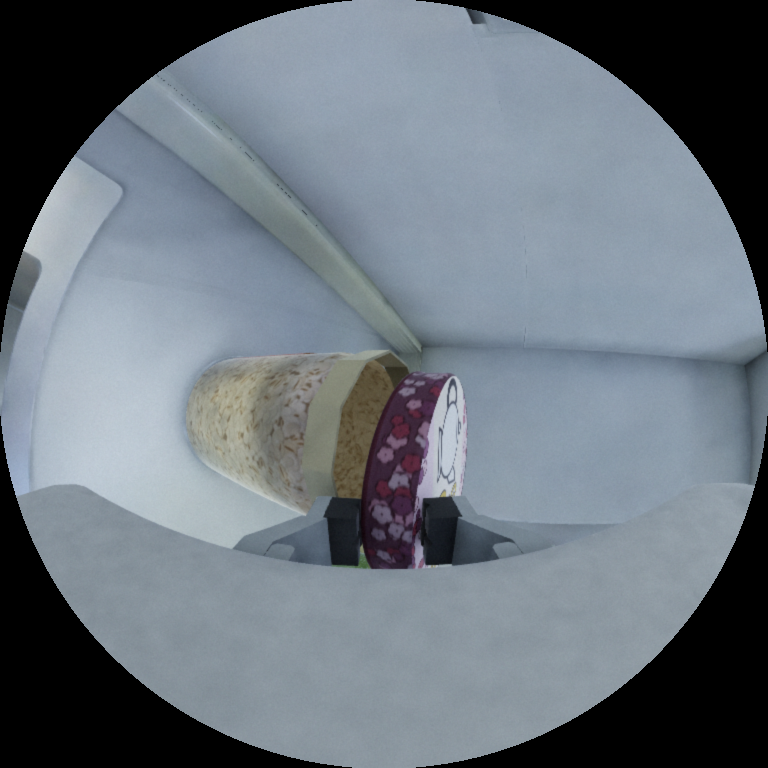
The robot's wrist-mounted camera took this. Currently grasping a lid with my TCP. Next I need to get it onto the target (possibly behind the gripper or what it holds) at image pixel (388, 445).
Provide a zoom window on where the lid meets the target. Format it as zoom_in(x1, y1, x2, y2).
zoom_in(140, 270, 600, 730)
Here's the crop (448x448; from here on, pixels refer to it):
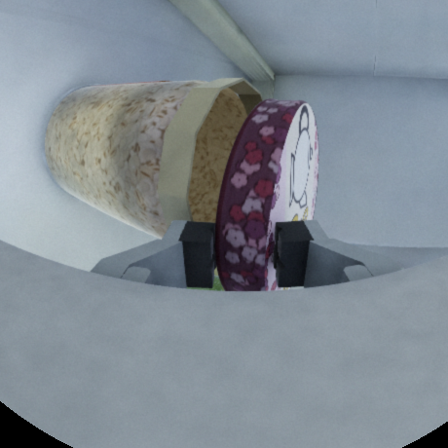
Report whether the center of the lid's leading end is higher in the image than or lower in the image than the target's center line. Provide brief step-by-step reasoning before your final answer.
Leading end at (266, 200), target at (242, 170)
Gap along the axis ≈ 14.1 mm
Pushed straight on, it lands at (241, 196)
Its miss has a component of 25.6 px toward the bottom of the picture
Scale that way ≈ 1.89 px/mm
Offset = 25.6 / 1.89 = 13.5 mm
Answer: lower
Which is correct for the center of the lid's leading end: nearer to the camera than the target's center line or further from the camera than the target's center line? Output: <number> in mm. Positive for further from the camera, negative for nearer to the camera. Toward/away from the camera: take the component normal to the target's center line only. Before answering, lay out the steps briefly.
Leading end at (266, 200), target at (242, 170)
Gap along the axis ≈ 14.1 mm
Pushed straight on, it lands at (241, 196)
Its miss has a component of 3.6 px further from the camera
Scale that way ≈ 0.77 px/mm
Offset = 3.6 / 0.77 = 4.7 mm
Answer: 4.7
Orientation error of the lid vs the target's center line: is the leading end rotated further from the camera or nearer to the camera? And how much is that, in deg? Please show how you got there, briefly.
If it were straight, the lid would be seen about 72° from end-on
It's seen about 72° from end-on
Its rear end leans 72 - 72 = 0°
Answer: 0°
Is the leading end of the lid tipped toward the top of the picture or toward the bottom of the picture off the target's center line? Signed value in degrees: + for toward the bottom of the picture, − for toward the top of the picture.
0
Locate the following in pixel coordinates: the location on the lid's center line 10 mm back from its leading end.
(285, 203)
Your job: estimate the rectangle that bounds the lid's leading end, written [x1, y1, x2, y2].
[212, 98, 292, 298]
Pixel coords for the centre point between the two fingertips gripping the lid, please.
(244, 238)
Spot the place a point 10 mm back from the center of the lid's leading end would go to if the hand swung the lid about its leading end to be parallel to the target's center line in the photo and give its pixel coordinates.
(285, 203)
